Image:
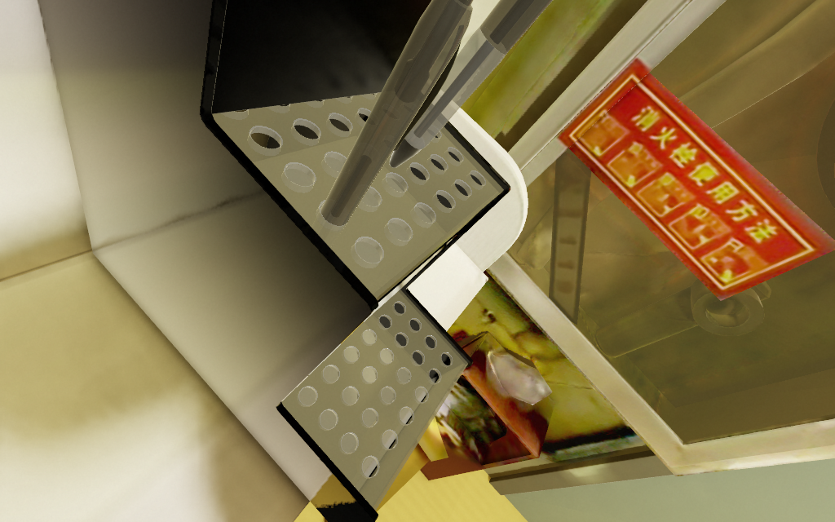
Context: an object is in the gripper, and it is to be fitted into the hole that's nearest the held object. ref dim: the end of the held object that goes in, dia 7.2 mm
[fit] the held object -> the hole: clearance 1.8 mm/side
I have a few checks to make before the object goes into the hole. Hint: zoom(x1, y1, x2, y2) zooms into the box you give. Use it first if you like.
zoom(280, 80, 450, 250)
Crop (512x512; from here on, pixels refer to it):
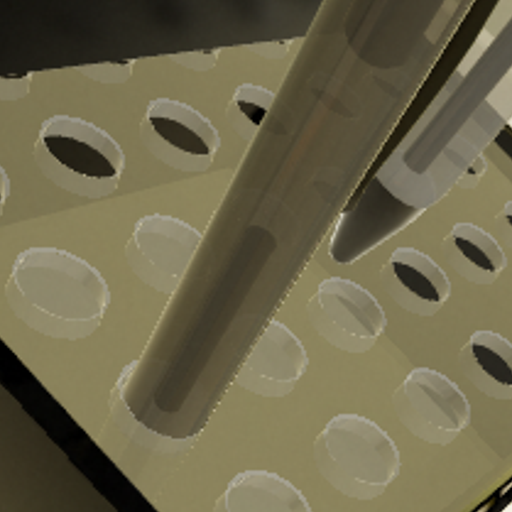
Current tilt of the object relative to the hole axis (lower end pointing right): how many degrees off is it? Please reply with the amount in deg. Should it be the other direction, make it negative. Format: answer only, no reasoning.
-5
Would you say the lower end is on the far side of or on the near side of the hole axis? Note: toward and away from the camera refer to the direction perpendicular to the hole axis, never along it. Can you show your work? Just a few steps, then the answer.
Lower end at [338, 256], hole at [268, 347]
Gap along the axis ≈ 15.9 mm
Pushed straight in, it lands at [285, 338]
Its miss has a component of 17.1 px to the far side
Scale that way ≈ 4.47 px/mm
Offset = 17.1 / 4.47 = 3.8 mm
Final answer: Far side
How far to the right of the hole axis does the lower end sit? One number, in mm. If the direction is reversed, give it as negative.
1.3
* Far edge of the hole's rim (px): [281, 327]
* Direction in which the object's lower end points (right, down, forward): [-0.57, 0.46, 0.68]
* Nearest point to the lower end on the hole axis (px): [320, 264]
